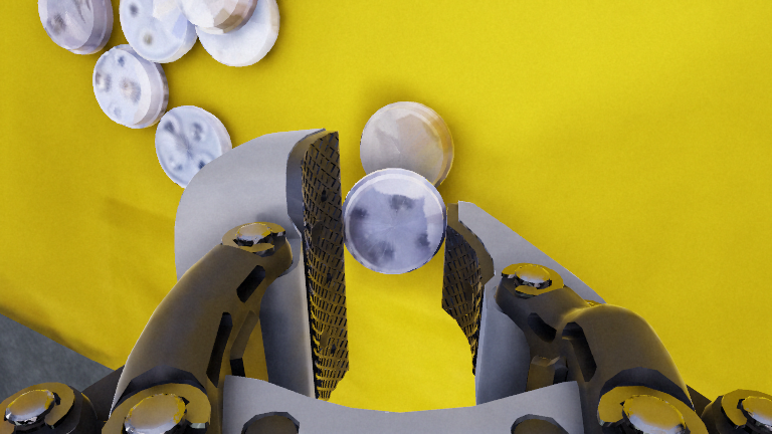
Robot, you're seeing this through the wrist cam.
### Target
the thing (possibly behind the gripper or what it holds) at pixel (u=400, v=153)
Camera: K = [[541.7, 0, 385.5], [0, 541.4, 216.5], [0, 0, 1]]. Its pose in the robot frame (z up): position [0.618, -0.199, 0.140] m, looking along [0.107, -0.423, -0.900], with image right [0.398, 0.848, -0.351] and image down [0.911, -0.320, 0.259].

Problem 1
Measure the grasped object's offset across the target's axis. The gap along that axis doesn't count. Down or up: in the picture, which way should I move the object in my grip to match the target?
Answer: up

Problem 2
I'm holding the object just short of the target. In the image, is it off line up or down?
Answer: down

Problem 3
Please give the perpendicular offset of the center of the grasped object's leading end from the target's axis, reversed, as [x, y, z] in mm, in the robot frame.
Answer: [-14.2, 3.5, 0.0]

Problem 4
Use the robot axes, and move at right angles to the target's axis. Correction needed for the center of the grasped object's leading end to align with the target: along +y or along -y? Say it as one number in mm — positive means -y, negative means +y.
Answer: -3.5

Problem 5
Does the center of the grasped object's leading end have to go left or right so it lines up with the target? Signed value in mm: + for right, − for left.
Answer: -2.9

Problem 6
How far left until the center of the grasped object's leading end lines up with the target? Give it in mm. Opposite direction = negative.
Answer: 2.9

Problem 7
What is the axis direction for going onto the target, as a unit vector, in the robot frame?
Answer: [0.00, 0.00, -1.00]

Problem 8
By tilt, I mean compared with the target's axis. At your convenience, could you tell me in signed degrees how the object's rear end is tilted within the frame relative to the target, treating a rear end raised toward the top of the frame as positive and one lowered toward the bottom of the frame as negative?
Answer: +3°

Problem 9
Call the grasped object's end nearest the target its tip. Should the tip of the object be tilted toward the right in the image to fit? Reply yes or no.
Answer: yes

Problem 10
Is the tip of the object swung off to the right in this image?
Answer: No.
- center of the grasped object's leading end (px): (393, 220)
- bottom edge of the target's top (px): (399, 196)
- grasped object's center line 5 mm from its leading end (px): (394, 225)
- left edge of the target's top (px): (359, 150)
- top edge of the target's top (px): (400, 107)
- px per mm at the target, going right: 3.6
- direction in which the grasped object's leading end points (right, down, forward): [-0.02, -0.23, 0.97]
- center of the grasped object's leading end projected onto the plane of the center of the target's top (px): (409, 207)
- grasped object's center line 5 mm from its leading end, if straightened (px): (386, 225)
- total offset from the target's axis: 14.6 mm
